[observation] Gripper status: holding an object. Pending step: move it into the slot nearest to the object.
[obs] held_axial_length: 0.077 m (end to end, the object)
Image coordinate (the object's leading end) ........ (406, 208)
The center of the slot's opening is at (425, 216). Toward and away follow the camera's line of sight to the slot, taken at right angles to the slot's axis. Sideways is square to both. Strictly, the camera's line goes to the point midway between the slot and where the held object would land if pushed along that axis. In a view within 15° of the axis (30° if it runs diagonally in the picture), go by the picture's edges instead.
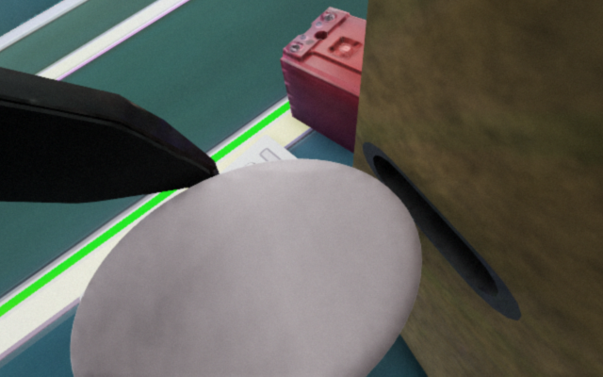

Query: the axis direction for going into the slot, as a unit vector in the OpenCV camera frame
[0.88, -0.47, 0.05]
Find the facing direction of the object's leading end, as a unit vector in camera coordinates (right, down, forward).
[0.91, -0.41, -0.08]
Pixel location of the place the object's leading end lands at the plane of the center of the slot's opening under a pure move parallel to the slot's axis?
(434, 192)
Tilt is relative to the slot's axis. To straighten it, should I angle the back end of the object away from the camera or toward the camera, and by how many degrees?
Toward the camera, 5 degrees
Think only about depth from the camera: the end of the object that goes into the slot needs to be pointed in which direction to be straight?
Away from the camera
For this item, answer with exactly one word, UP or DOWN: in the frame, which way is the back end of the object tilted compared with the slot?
UP
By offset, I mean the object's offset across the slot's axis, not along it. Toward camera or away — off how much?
11.1 mm toward the camera.
